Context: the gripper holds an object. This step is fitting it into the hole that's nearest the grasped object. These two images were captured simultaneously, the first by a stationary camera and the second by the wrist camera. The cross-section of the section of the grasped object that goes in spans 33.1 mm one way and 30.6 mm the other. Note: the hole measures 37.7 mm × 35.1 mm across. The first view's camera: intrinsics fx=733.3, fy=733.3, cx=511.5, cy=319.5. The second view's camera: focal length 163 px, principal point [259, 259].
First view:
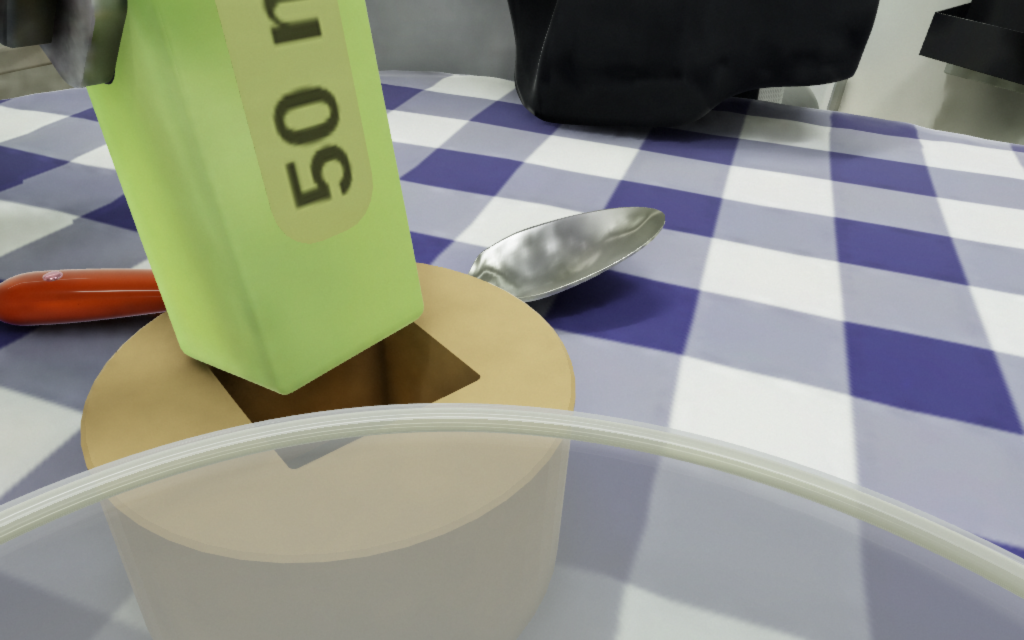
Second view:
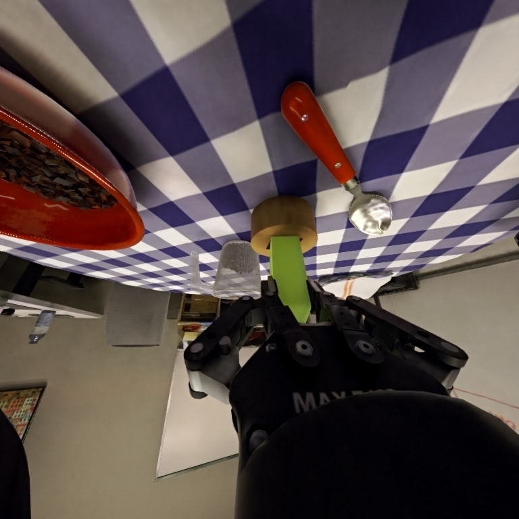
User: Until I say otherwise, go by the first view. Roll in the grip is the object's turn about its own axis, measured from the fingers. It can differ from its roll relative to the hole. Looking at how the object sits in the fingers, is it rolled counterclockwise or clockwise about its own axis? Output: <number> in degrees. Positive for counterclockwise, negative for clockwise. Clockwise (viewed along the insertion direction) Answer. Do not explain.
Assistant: 1
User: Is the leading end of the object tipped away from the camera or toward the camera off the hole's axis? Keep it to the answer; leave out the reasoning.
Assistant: toward
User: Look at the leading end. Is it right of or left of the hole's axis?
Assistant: left
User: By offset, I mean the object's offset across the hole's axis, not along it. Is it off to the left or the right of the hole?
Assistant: left
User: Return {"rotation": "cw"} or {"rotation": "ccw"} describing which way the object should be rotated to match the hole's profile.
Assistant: {"rotation": "cw"}
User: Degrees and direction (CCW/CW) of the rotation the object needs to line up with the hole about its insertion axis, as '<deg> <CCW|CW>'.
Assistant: 11 CW
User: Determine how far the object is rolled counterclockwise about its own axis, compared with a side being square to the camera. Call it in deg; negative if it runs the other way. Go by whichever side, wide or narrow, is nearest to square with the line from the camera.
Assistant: 32
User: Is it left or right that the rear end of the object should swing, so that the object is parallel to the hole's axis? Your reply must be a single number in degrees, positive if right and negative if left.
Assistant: 7
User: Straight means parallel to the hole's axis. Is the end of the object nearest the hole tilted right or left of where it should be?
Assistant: right
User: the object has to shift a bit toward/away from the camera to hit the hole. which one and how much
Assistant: toward, 4.9 mm
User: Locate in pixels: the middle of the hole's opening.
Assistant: [342, 368]
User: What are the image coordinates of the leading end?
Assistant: [308, 340]
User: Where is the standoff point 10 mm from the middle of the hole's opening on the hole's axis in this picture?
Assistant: [337, 321]
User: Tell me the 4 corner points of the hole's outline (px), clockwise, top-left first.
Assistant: [198, 360], [378, 294], [486, 376], [292, 471]
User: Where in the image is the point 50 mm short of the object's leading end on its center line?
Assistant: [229, 46]
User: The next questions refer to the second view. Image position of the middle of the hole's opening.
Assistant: [283, 244]
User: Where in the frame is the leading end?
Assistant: [283, 243]
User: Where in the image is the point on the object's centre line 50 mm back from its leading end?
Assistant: [287, 280]
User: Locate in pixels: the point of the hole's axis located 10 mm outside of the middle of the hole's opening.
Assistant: [283, 251]
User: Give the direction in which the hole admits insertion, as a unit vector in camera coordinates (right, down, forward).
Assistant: [-0.01, -0.91, 0.40]
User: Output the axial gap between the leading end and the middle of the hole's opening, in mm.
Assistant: 3.3 mm
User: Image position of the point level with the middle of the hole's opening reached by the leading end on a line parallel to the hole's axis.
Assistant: [283, 241]
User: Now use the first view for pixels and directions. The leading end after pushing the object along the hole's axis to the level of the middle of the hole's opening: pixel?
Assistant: [310, 355]
